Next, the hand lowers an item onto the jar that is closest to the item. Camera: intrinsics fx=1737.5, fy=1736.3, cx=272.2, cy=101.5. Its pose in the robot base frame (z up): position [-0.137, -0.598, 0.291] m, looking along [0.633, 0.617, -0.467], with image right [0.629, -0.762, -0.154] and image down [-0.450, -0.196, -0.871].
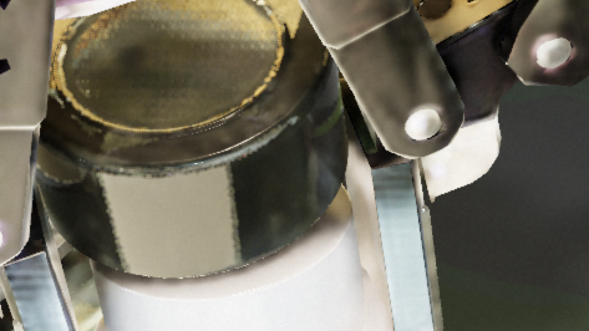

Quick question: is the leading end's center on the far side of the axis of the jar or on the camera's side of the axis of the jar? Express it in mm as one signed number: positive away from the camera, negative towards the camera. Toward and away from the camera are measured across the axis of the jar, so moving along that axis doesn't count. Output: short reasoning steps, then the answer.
Leading end at (193, 160), jar at (218, 220)
Gap along the axis ≈ 7.9 mm
Pushed straight on, it lands at (203, 207)
Its miss has a component of 15.5 px away from the camera
Scale that way ≈ 3.6 px/mm
Offset = 15.5 / 3.6 = 4.3 mm
Answer: 4.3
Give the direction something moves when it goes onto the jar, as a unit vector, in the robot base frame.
[0.00, 0.00, -1.00]
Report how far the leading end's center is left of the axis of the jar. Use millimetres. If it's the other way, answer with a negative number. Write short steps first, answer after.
Leading end at (193, 160), jar at (218, 220)
Gap along the axis ≈ 7.9 mm
Pushed straight on, it lands at (203, 207)
Its miss has a component of 12.7 px left
Scale that way ≈ 6.99 px/mm
Offset = 12.7 / 6.99 = 1.8 mm
Answer: 1.8
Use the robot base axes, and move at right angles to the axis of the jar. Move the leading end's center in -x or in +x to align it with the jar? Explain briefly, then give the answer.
Move right ≈ 1.8 mm, along [0.74, -0.68, 0.00]
Move away from the camera ≈ -4.3 mm, along [0.68, 0.74, 0.00]
x: 1.8 × 0.74 + -4.3 × 0.68 = -1.6 mm
Answer: -x
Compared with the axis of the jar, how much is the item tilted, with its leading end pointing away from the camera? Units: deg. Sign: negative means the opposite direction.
15
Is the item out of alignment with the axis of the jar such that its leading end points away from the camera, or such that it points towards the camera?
away
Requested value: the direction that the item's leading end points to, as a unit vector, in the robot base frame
[0.18, 0.19, -0.96]
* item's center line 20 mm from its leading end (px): (172, 56)
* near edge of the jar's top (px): (234, 294)
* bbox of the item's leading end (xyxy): [40, 56, 347, 278]
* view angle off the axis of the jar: 59 deg
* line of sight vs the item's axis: 45 deg
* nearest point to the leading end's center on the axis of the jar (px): (209, 172)
